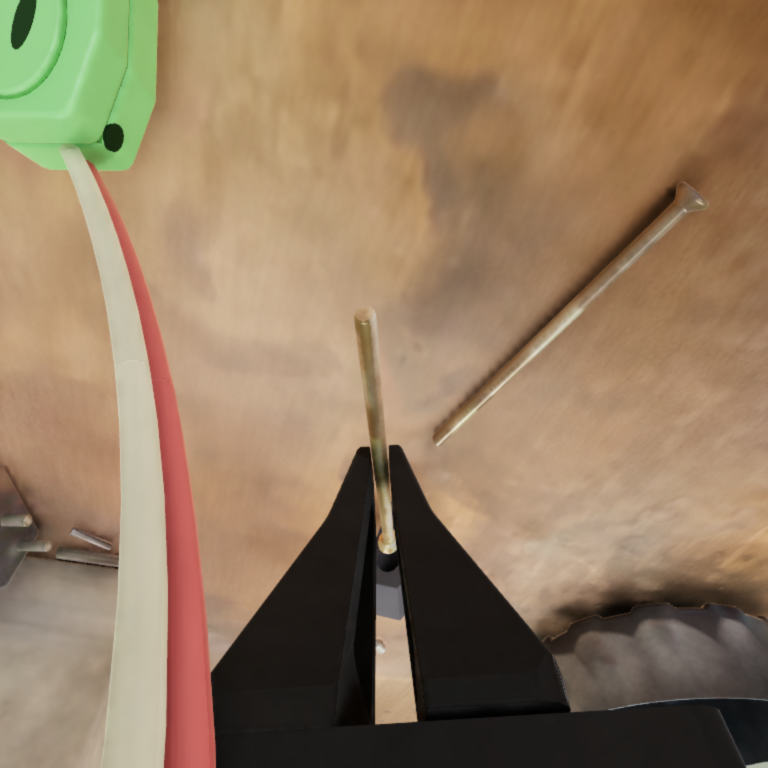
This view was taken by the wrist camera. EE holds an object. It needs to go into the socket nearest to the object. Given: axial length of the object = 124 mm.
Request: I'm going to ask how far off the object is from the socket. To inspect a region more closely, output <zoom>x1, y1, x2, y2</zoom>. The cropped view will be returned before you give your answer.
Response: <zoom>250, 470, 430, 650</zoom>
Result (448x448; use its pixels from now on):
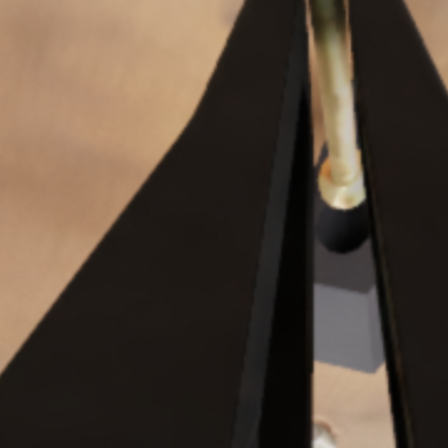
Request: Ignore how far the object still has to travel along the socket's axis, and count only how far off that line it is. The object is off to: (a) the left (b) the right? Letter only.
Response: b
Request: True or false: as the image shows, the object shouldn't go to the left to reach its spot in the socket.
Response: False
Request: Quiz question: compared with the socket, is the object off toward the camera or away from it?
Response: Toward it
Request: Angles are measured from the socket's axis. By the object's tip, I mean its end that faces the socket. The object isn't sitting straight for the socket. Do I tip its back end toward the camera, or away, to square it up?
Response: Away
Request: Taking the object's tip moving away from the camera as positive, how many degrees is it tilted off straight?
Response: 13°
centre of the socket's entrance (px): (344, 225)
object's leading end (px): (345, 180)
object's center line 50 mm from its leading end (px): (331, 43)
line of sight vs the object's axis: 18°
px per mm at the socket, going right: 6.1
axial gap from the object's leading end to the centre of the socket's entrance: 19.0 mm
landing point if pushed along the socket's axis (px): (352, 244)
